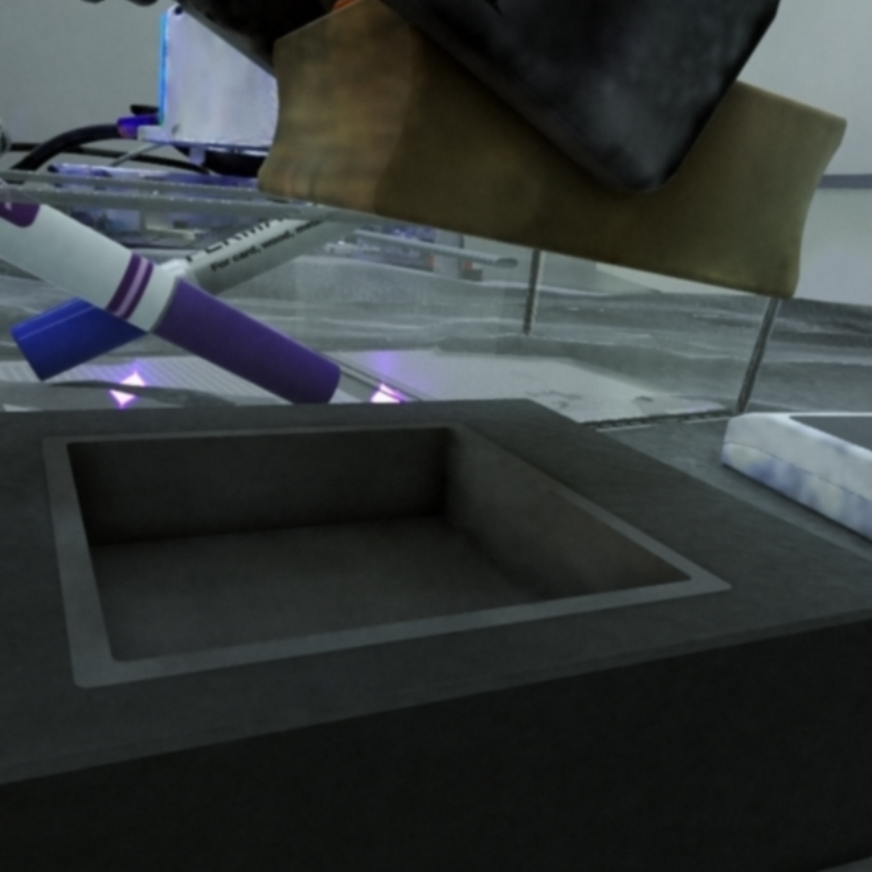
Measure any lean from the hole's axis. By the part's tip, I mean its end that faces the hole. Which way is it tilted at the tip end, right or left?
left

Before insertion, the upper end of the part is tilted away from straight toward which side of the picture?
Right

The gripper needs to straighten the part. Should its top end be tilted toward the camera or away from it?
toward

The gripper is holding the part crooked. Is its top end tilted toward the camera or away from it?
away

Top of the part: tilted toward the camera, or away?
Away

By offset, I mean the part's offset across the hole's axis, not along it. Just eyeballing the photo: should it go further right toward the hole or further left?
It should go further left.

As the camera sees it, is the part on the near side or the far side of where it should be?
the far side
